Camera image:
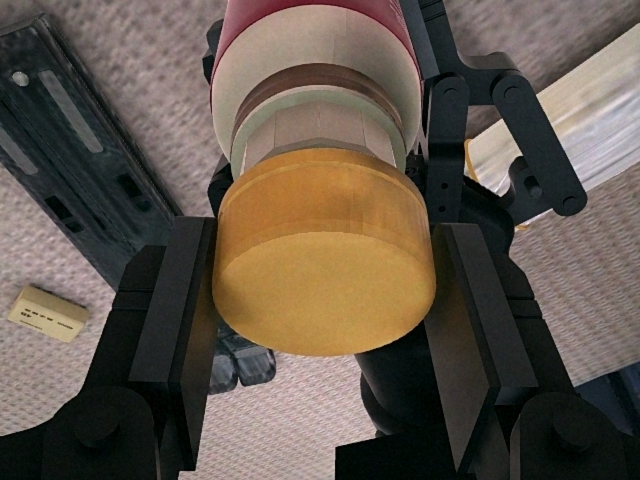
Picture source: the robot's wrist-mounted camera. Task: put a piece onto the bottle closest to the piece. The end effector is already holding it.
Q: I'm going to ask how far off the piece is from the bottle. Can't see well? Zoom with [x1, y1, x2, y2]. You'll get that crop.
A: [200, 0, 560, 360]
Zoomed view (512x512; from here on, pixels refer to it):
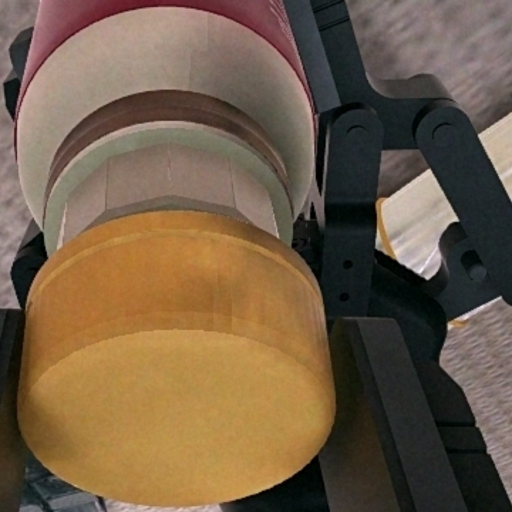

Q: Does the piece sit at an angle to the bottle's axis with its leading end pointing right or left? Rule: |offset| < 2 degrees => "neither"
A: neither

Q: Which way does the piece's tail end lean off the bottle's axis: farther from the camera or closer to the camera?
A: farther

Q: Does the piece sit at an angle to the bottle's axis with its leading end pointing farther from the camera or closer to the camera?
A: closer

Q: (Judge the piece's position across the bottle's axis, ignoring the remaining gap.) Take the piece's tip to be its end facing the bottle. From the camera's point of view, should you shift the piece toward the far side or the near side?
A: The far side
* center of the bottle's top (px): (170, 294)
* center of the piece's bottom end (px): (174, 321)
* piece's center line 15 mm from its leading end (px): (176, 412)
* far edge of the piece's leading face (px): (178, 408)
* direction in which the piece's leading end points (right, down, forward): [-0.01, -0.76, 0.65]
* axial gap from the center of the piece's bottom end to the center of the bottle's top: 7.7 mm
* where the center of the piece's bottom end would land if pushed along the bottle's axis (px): (173, 285)
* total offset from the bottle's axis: 1.7 mm
